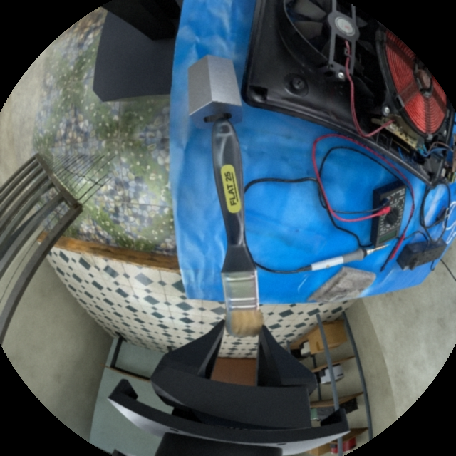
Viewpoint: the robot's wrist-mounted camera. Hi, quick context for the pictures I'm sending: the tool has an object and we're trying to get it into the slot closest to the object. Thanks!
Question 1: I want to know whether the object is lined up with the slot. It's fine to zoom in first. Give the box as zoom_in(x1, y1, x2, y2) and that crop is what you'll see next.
zoom_in(170, 80, 280, 190)
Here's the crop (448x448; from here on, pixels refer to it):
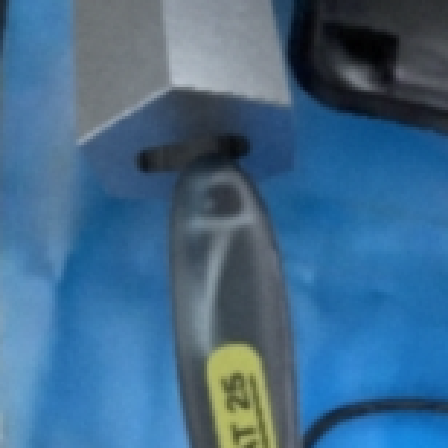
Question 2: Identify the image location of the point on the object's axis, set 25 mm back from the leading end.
(224, 274)
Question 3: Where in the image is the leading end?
(208, 155)
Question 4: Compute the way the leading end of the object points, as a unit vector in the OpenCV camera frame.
[-0.12, -0.99, -0.11]
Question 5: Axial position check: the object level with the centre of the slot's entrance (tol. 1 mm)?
Yes
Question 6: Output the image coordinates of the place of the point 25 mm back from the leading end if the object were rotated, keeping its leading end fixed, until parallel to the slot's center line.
(222, 271)
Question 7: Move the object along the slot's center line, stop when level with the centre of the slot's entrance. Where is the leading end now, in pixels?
(207, 152)
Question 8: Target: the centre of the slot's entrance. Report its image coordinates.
(192, 154)
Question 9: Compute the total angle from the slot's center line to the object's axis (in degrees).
3
